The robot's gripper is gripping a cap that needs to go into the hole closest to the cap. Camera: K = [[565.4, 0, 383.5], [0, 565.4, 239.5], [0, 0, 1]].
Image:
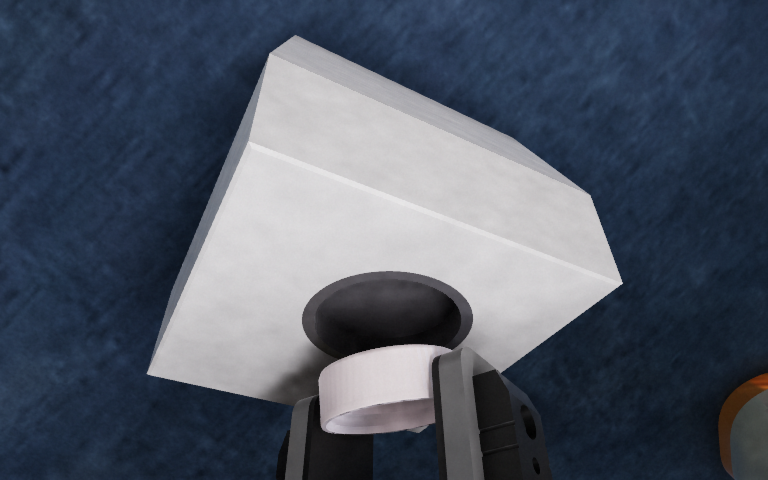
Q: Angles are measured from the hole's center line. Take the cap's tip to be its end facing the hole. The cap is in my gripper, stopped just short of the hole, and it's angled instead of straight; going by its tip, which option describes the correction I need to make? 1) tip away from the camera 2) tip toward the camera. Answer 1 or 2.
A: 1

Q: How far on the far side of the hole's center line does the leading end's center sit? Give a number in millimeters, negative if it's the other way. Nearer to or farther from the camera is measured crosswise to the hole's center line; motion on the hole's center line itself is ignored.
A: 7.0

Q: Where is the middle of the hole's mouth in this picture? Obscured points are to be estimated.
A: (387, 324)

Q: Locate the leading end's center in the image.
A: (388, 366)

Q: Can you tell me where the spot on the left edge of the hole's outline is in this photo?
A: (314, 325)

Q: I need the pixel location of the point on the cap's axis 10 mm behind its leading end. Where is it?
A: (395, 411)

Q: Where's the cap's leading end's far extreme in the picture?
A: (387, 384)

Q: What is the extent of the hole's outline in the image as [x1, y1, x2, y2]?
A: [313, 279, 460, 361]

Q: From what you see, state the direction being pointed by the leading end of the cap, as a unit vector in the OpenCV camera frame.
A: [-0.14, -0.87, 0.48]

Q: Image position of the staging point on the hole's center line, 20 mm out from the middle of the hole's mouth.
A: (388, 408)

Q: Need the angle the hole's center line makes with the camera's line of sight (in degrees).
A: 56 degrees

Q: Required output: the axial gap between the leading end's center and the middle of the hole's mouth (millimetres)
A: 6.6 mm

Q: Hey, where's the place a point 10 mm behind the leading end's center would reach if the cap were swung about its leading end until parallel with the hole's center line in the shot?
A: (389, 408)

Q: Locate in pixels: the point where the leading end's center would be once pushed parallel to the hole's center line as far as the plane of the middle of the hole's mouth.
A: (388, 341)
